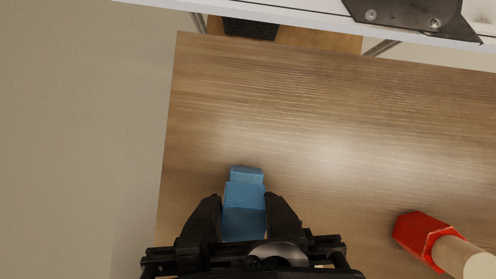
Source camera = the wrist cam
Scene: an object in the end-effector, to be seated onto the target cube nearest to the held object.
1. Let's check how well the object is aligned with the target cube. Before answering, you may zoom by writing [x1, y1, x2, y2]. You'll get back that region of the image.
[170, 150, 270, 250]
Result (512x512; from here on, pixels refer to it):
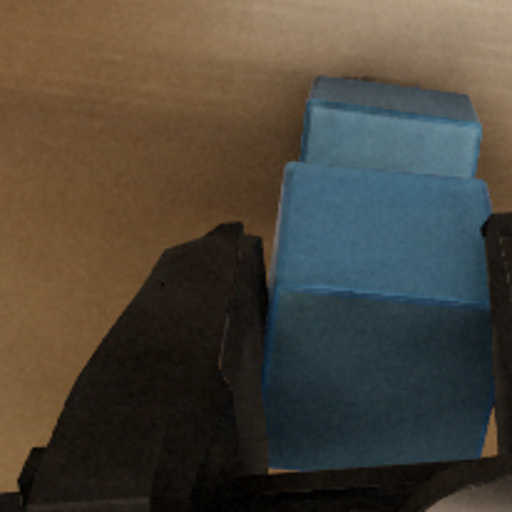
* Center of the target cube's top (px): [384, 200]
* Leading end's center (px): [374, 250]
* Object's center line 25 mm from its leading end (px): [376, 370]
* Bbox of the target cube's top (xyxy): [283, 98, 484, 301]
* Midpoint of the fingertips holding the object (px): [376, 296]
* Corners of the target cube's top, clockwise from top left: [305, 98], [484, 120], [462, 301], [283, 280]
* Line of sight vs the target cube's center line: 14°
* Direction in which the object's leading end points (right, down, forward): [-0.03, -0.37, 0.93]

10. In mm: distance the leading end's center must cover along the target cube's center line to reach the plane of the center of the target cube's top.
Hard to tell when looking along the axis: probably 14 to 36 mm. A look from the side would help.
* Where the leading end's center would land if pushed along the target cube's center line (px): [374, 198]
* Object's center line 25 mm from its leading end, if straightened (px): [373, 308]

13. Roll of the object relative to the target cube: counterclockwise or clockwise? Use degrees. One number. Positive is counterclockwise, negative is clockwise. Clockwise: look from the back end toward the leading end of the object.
-1

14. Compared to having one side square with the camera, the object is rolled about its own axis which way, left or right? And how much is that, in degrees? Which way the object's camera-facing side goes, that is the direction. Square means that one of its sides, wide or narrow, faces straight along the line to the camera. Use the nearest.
Right, 9°

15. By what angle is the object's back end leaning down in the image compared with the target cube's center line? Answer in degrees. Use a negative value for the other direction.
19

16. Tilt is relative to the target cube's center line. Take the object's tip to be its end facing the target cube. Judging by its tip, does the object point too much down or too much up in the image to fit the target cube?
up
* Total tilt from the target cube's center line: 19°
